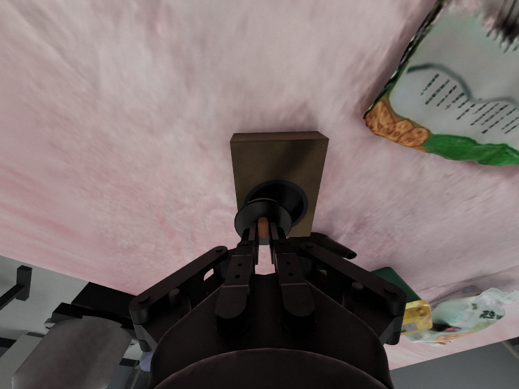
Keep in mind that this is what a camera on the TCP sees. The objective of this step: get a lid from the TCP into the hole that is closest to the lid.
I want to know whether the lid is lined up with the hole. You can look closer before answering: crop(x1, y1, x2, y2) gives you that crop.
crop(190, 120, 330, 260)
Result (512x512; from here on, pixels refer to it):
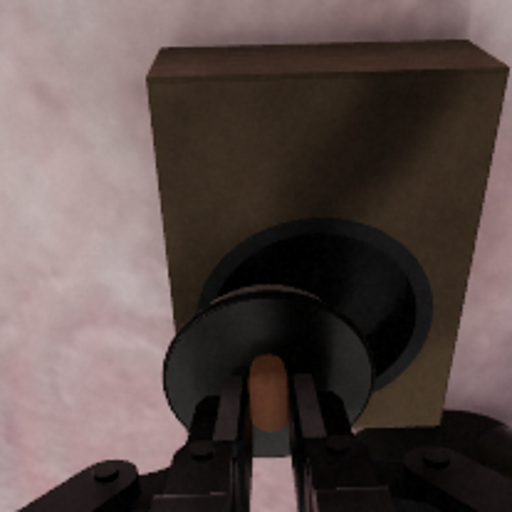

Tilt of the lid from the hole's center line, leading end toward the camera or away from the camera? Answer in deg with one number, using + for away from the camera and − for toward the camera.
2

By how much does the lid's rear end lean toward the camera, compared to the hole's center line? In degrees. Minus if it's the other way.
2

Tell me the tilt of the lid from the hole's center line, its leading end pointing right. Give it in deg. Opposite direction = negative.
0

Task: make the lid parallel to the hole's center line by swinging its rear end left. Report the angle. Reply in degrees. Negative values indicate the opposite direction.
0

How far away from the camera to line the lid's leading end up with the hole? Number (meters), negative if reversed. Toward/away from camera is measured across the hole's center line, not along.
-0.0067

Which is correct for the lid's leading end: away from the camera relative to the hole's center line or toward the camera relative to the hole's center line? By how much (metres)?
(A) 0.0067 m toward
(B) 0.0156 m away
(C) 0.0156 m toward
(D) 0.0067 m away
D

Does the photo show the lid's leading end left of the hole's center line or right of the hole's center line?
Left

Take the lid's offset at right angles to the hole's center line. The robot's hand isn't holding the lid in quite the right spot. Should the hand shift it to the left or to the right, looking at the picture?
It should shift it to the right.

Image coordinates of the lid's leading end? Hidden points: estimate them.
(267, 353)

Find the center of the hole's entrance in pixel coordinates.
(314, 323)

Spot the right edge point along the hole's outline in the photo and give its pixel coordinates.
(416, 312)

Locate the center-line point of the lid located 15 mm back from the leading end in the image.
(268, 387)

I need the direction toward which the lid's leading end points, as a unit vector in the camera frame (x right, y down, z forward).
[-0.01, -0.50, 0.86]

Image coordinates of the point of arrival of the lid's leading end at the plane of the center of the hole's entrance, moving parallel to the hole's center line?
(266, 346)
